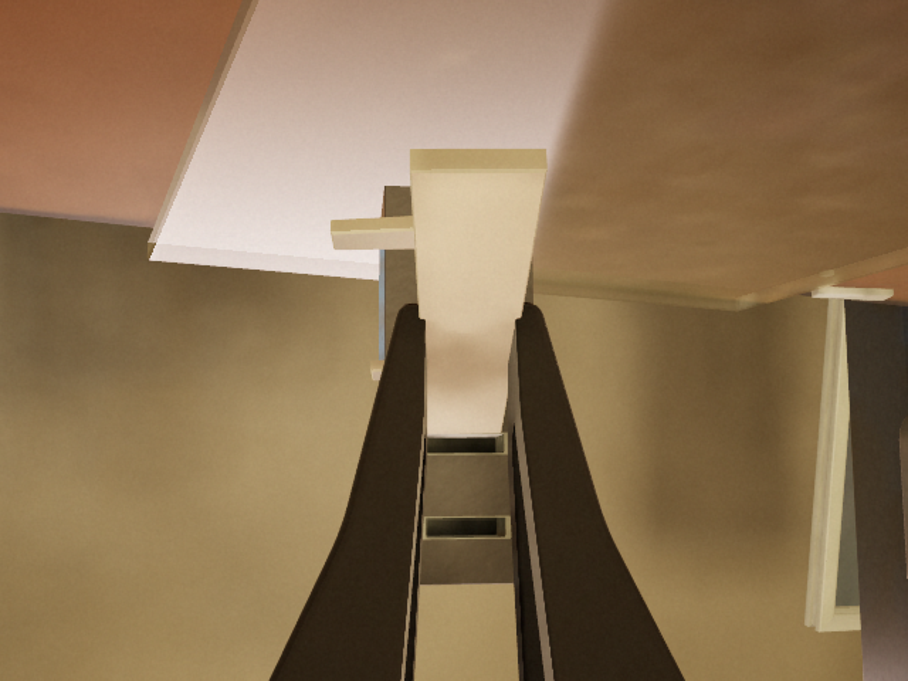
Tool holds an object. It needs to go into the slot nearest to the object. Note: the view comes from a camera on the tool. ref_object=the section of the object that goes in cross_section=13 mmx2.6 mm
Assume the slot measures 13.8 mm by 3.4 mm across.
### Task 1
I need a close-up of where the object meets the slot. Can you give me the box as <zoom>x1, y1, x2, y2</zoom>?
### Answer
<zoom>390, 310, 580, 500</zoom>
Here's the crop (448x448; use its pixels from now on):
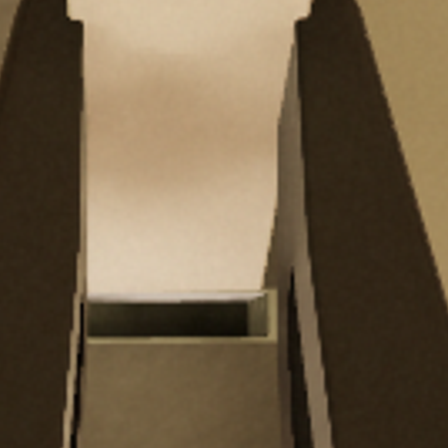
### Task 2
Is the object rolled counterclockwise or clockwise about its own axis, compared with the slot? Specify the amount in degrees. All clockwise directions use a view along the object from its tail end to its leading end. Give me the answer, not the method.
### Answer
Clockwise, 1°
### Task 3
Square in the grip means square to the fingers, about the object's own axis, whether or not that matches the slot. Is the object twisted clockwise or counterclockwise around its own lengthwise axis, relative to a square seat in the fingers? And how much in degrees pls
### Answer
Counterclockwise, 1°
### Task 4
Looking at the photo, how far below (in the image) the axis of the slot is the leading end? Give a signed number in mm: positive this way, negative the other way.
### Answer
-2.8
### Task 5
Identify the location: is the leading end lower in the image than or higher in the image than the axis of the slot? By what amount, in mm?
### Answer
Higher, 2.8 mm
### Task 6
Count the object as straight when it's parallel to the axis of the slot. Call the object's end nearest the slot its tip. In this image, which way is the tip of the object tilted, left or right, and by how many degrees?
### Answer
Right, 6 degrees
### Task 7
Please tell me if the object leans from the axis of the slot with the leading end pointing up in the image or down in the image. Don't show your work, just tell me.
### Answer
Down
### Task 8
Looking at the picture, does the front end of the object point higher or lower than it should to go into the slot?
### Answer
lower
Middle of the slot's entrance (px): [176, 315]
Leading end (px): [173, 275]
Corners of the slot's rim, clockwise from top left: [83, 292], [268, 292], [269, 337], [83, 338]
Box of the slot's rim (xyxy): [83, 292, 269, 338]
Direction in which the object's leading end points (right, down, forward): [0.00, 0.38, 0.93]
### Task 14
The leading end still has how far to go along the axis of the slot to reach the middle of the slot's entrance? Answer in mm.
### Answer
Hard to tell when looking along the axis: about 0 to 11 mm. A side view would settle it.
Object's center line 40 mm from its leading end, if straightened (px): [251, 225]
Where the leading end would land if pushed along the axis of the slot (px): [172, 276]
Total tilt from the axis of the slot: 14°
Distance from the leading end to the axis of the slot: 2.8 mm
